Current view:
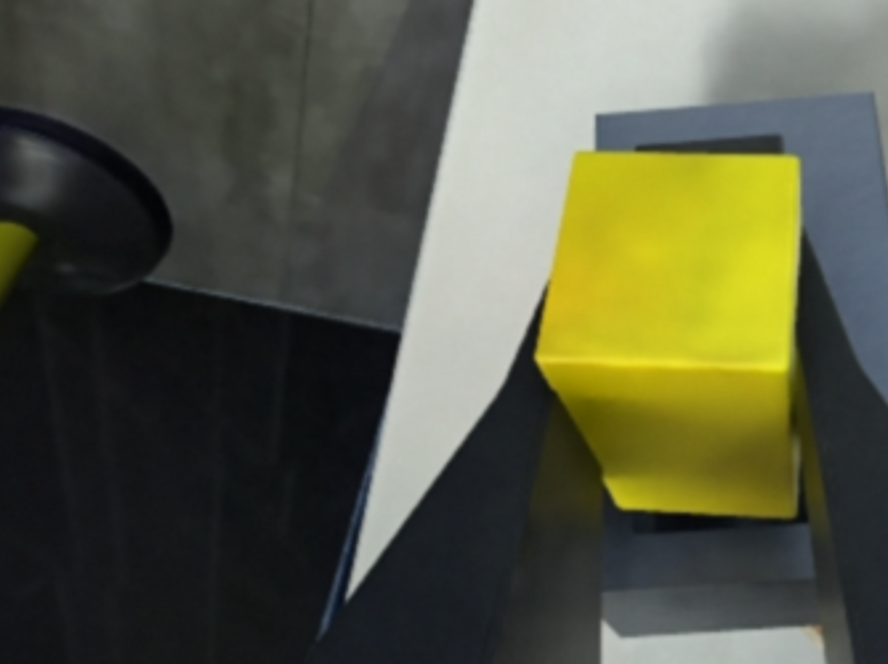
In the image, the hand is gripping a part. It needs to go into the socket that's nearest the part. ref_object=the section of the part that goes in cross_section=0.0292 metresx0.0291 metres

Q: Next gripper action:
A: Twist the part 7 degrees counterclockwise, as seen from its rear end. Then guide it straight in.

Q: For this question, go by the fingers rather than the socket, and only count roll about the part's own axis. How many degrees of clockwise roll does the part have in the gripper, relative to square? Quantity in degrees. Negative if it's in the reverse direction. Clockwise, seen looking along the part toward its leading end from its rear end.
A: 7
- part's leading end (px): (714, 427)
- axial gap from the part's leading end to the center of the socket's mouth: 7.1 mm
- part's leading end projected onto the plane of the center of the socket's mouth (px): (717, 440)
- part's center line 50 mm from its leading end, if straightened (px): (678, 296)
